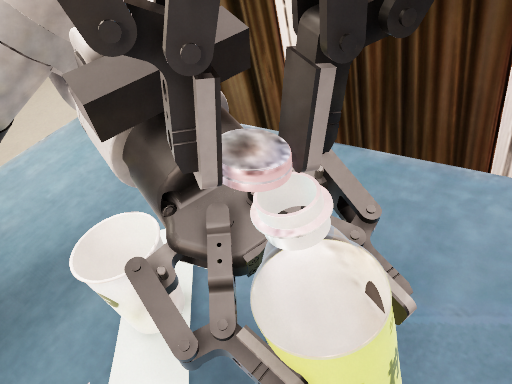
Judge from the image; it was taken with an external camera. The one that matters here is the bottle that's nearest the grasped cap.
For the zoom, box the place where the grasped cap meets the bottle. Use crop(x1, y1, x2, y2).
crop(130, 110, 310, 290)
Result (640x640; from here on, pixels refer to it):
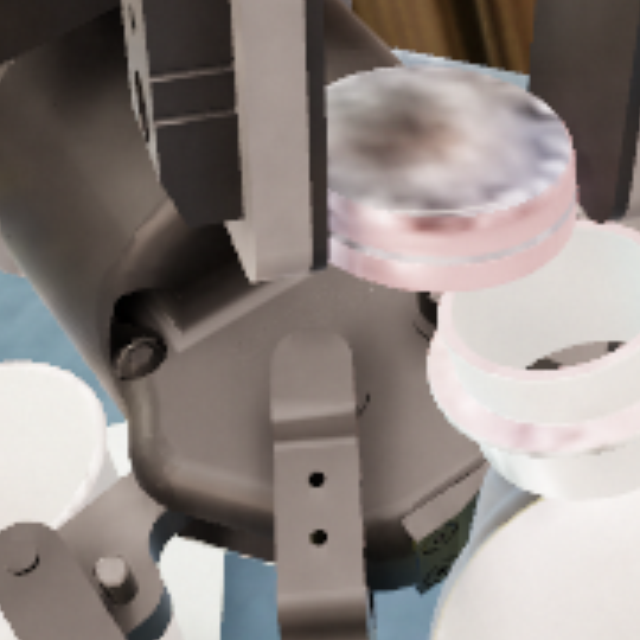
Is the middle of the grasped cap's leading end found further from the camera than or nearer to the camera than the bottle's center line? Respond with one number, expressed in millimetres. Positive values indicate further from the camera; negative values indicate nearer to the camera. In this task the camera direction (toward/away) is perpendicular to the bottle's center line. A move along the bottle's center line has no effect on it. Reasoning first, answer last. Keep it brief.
Lower end at [432, 204], bottle at [555, 294]
Gap along the axis ≈ 12.1 mm
Pushed straight on, it lands at [458, 295]
Its miss has a component of 22.5 px further from the camera
Scale that way ≈ 6.25 px/mm
Offset = 22.5 / 6.25 = 3.6 mm
So: 3.6
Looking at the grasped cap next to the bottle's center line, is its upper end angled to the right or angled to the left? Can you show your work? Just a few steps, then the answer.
Lower end at [432, 204]
10 mm back along its center line: [438, 118]
If it were straight, that would be at [409, 121]
The difference has a component of 28.9 px to the right
At about 10.58 px/mm, that's 28.9 / 10.58 = 2.7 mm
Its upper end leans asin(2.7 / 10) = 16° that way, so its lower end points to the left
So: right
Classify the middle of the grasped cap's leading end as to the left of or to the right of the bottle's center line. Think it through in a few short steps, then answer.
Lower end at [432, 204], bottle at [555, 294]
Gap along the axis ≈ 12.1 mm
Pushed straight on, it lands at [458, 295]
Its miss has a component of 95.0 px to the left
Scale that way ≈ 9.72 px/mm
Offset = 95.0 / 9.72 = 9.8 mm
So: left
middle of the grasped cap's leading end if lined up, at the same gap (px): [535, 201]
